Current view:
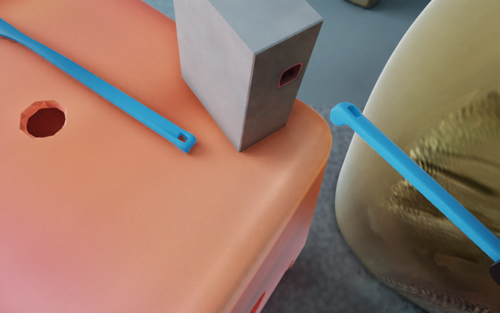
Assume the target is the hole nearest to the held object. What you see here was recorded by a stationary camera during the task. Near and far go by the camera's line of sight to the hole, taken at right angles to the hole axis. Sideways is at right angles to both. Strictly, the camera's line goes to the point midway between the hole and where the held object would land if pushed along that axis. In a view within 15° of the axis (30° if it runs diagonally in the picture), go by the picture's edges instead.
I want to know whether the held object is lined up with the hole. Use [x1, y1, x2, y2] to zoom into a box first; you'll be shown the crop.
[210, 0, 460, 250]
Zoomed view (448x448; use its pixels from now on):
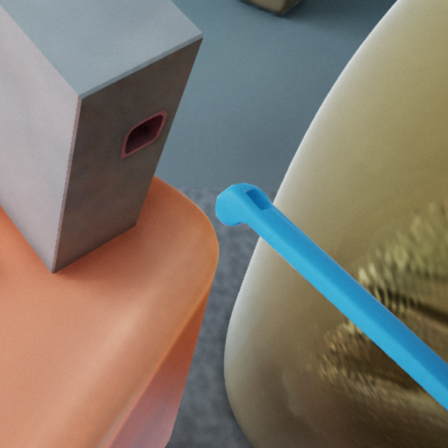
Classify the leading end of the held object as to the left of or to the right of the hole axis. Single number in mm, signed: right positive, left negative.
4.7
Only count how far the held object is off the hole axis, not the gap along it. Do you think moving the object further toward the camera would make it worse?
Yes
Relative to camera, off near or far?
Near
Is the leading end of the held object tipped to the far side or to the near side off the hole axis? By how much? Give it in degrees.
7° to the far side
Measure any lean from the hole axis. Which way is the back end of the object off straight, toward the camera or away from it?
Toward the camera, by 7°.
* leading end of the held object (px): (229,192)
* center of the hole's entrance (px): (143,133)
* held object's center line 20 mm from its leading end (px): (304,270)
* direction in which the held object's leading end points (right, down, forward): [-0.55, -0.72, 0.42]
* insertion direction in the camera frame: [-0.58, -0.76, 0.30]
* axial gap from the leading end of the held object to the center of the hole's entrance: 24.6 mm
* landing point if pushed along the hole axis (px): (146,101)
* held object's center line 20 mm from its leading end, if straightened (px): (303,274)
